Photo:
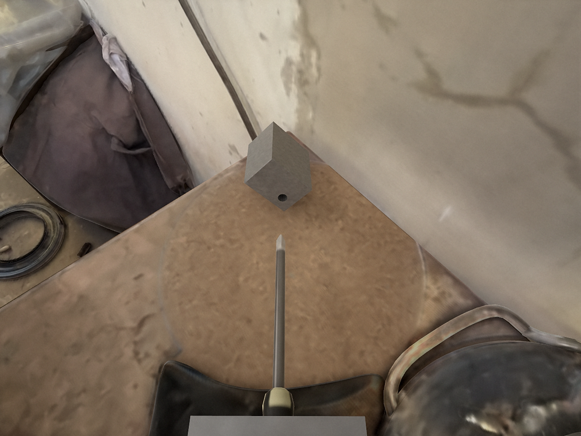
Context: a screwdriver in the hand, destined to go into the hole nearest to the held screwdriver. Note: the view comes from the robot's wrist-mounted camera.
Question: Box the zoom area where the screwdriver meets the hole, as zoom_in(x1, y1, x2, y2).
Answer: zoom_in(220, 170, 340, 290)
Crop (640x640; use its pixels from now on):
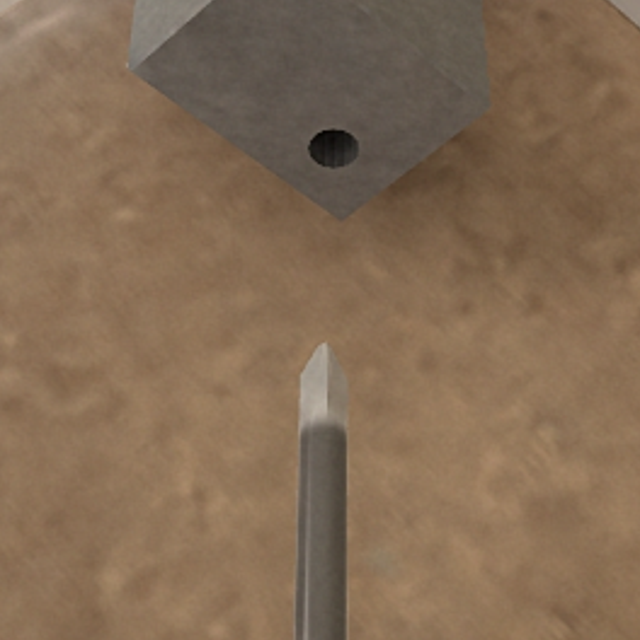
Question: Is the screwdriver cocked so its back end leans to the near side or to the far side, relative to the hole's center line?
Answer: Far side
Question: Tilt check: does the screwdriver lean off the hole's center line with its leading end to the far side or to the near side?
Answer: Near side
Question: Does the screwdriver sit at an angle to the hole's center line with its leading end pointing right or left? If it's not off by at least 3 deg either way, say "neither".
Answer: neither
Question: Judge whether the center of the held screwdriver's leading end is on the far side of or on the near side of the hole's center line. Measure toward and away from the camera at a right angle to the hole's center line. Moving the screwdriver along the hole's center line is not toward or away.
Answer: Near side
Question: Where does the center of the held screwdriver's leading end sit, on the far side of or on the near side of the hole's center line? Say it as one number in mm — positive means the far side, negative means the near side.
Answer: -1.8
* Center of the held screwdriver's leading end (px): x=324, y=345
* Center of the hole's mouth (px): x=333, y=148
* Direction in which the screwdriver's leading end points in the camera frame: [-0.01, -0.71, 0.71]
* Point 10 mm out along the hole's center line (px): x=333, y=200
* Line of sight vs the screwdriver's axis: 47 deg
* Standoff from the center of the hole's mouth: 36.8 mm
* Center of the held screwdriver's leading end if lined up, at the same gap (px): x=333, y=356
